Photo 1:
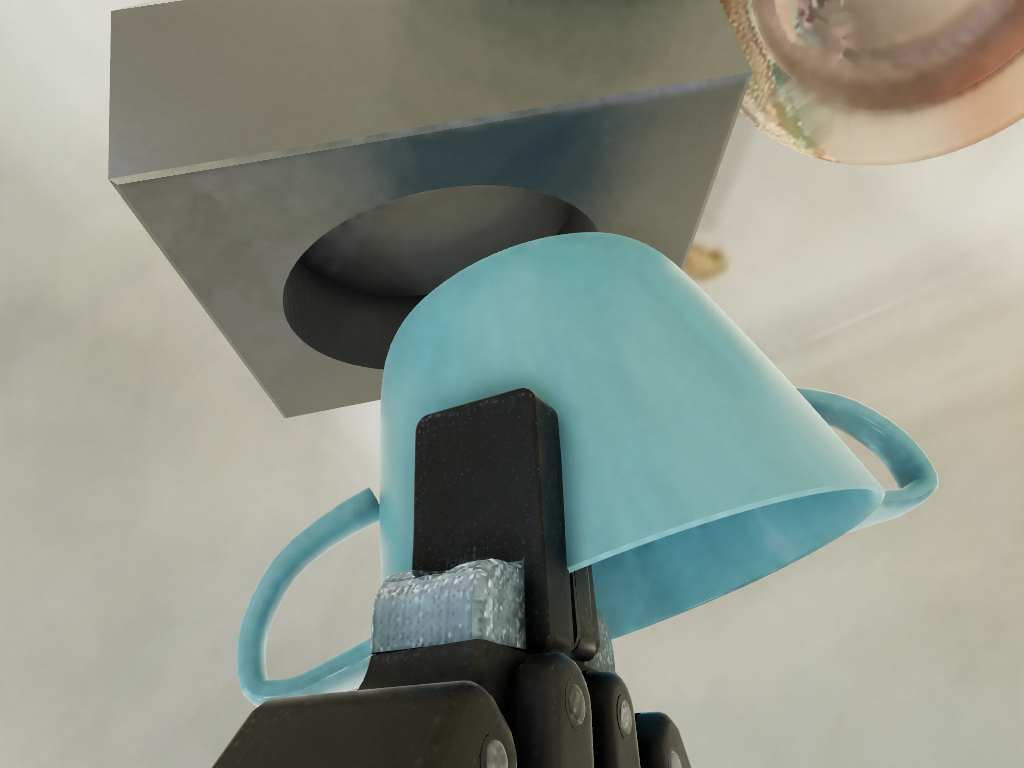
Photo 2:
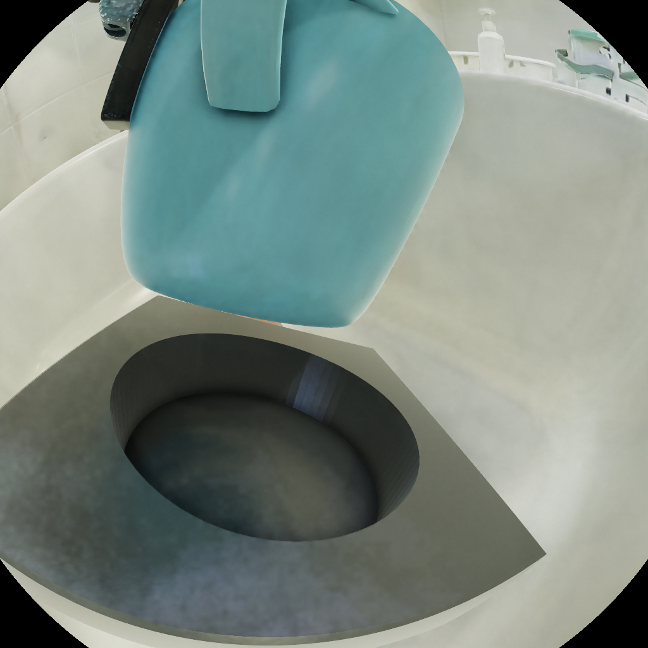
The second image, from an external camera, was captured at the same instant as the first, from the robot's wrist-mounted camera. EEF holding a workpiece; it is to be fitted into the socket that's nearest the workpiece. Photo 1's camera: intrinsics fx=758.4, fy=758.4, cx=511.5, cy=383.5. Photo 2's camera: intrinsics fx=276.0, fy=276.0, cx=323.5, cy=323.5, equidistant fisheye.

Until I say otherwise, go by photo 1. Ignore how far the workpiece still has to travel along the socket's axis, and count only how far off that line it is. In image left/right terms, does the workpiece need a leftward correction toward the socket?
Yes
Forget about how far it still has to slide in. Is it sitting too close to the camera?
Yes
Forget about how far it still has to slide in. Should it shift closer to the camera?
No
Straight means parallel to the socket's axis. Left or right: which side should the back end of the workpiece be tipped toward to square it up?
Left
